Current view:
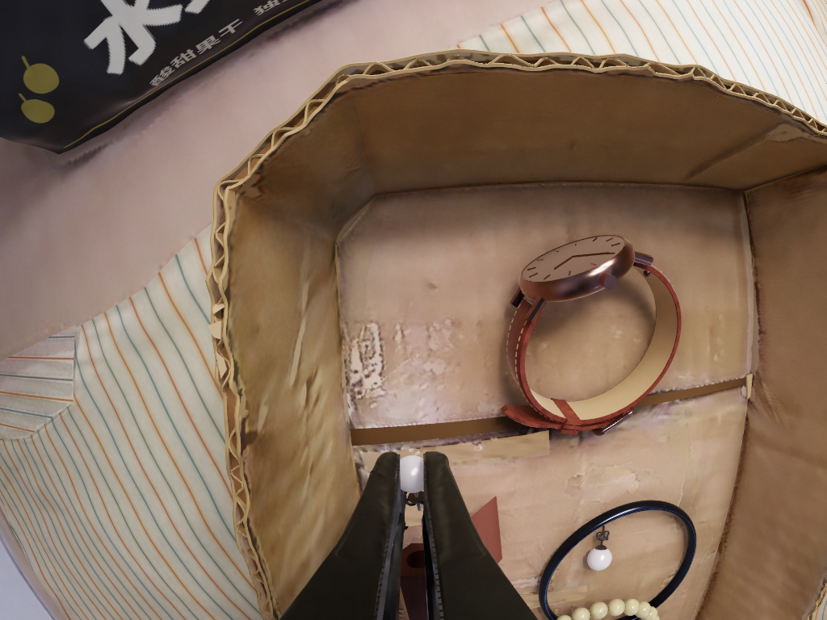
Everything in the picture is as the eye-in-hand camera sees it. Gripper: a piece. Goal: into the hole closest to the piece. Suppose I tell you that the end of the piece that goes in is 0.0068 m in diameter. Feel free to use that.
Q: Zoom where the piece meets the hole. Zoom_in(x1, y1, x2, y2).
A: zoom_in(360, 420, 530, 590)
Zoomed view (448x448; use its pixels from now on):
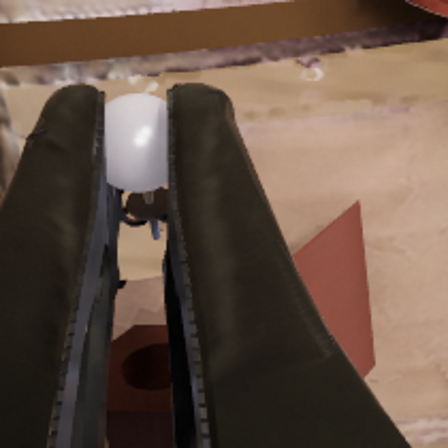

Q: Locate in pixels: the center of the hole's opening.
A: (158, 366)

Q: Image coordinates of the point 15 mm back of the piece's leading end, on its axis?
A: (135, 131)

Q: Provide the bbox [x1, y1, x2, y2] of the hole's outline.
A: [120, 343, 197, 390]

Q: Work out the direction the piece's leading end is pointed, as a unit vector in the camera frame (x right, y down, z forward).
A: [0.14, 0.94, 0.32]

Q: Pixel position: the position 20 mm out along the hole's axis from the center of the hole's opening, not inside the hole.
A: (127, 212)

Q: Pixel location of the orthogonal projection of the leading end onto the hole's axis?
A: (134, 250)

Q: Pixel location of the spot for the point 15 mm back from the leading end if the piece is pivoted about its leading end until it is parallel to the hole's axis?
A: (132, 109)

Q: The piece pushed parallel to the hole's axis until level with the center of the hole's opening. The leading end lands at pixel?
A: (179, 353)

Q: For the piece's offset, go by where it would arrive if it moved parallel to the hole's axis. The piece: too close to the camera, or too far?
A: Too far

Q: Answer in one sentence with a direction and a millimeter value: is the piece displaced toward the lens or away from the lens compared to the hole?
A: It is displaced 1.6 mm away from the lens.

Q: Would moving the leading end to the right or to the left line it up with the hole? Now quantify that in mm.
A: left, 2.4 mm

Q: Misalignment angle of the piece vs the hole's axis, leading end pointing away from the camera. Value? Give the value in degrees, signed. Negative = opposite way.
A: 15

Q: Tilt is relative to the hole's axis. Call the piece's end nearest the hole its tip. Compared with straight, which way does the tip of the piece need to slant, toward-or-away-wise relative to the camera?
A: Toward the camera

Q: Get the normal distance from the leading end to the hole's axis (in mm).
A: 2.9 mm
